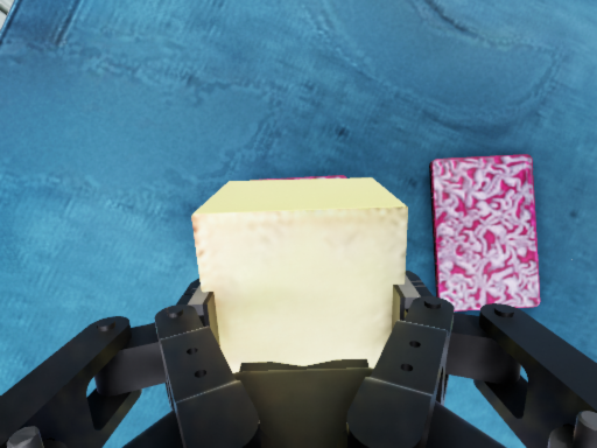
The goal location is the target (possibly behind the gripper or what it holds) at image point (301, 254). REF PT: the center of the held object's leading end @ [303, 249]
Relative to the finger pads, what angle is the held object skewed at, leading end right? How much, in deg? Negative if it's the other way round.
-1

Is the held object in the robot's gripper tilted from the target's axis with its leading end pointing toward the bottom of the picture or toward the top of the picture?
up

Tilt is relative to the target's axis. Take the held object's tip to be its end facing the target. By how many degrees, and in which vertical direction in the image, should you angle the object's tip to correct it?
16° down

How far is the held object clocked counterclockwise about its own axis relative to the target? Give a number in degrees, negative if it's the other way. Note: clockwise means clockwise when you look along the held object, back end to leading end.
0

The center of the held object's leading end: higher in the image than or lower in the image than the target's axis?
higher
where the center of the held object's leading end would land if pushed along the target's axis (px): [302, 247]
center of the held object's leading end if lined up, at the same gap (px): [301, 256]
